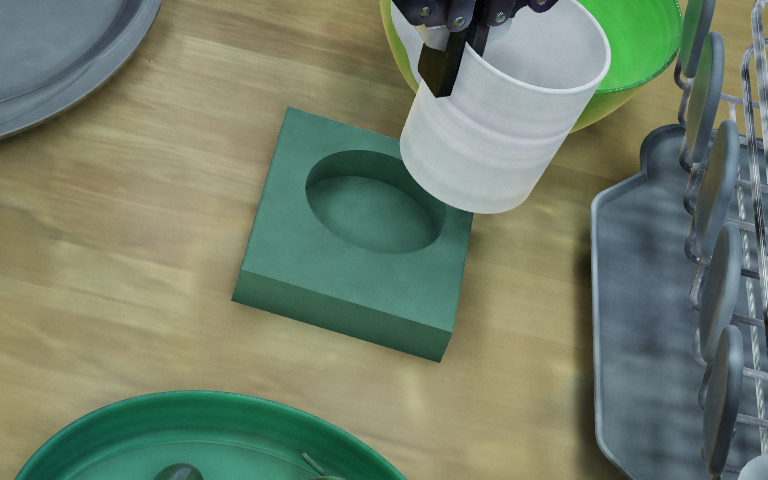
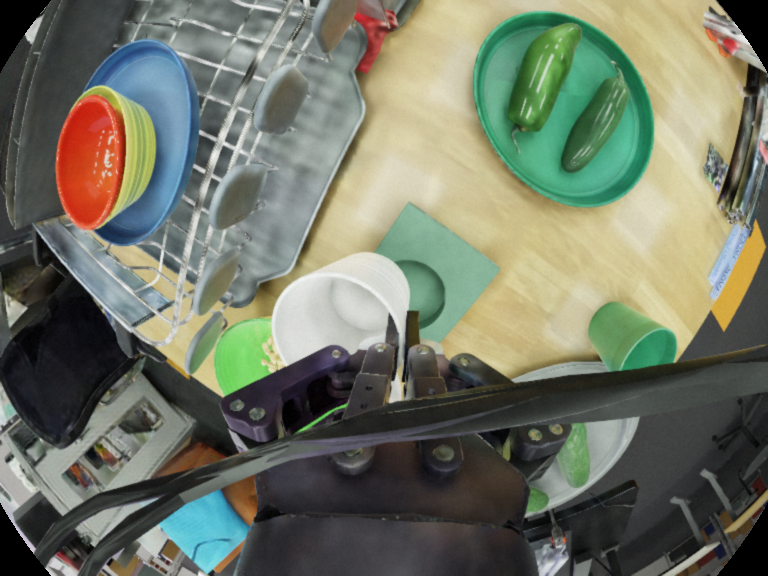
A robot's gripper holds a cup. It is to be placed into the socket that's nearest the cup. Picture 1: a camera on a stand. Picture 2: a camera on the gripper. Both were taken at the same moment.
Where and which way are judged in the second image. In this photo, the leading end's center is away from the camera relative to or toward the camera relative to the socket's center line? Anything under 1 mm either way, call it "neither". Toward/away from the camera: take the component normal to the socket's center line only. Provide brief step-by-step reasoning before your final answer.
The second image: leading end at (368, 293), socket at (407, 297)
The first image: leading end at (465, 162), socket at (376, 200)
Let g be the gap along the axis, d the offset away from the second image's camera, and s the offset to the right in the second image
s ≈ -31.8 mm
In the second image it looks 2.0 mm out along the axis: 0.37 g + 0.92 d + 0.15 s = 2.0
In the first image it looks 30.3 mm out along the axis: 0.75 g + 0.62 d - 0.25 s = 30.3
Solving: g = 35.5 mm, d = -6.9 mm
=> Toward
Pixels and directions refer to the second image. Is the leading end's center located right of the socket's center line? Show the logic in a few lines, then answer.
Leading end at (368, 293), socket at (407, 297)
Gap along the axis ≈ 35.9 mm
Pushed straight in, it lands at (375, 278)
Its miss has a component of 36.2 px left
Scale that way ≈ 1.14 px/mm
Offset = 36.2 / 1.14 = 31.8 mm
=> No
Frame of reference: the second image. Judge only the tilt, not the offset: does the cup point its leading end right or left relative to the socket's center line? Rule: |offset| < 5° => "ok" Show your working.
Leading end at (368, 293)
50 mm back along its center line: (350, 317)
If it were straight, that would be at (353, 321)
The difference has a component of 3.7 px left
At about 1.62 px/mm, that's 3.7 / 1.62 = 2.3 mm
Its rear end leans asin(2.3 / 50) = 3° that way, so its leading end points right
=> ok
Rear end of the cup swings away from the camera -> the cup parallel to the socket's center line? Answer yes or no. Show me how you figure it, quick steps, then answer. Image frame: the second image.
Leading end at (368, 293)
50 mm back along its center line: (350, 317)
If it were straight, that would be at (353, 321)
The difference has a component of 2.9 px toward the camera
At about 1.43 px/mm, that's 2.9 / 1.43 = 2.0 mm
Its rear end leans asin(2.0 / 50) = 2° that way, so its leading end points away from the camera
=> Yes
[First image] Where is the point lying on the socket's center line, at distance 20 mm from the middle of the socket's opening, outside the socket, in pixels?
(387, 170)
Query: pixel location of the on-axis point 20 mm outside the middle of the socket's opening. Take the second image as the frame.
(406, 305)
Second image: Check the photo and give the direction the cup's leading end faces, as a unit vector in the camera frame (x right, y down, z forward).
[0.16, -0.28, 0.94]
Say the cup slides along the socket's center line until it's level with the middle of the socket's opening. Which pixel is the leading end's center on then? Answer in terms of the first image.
(443, 217)
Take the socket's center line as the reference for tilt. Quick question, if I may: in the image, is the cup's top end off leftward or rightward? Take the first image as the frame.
It is off 3° rightward.
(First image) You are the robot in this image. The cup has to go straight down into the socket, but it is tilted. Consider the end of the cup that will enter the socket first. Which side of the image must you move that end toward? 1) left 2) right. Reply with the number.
2
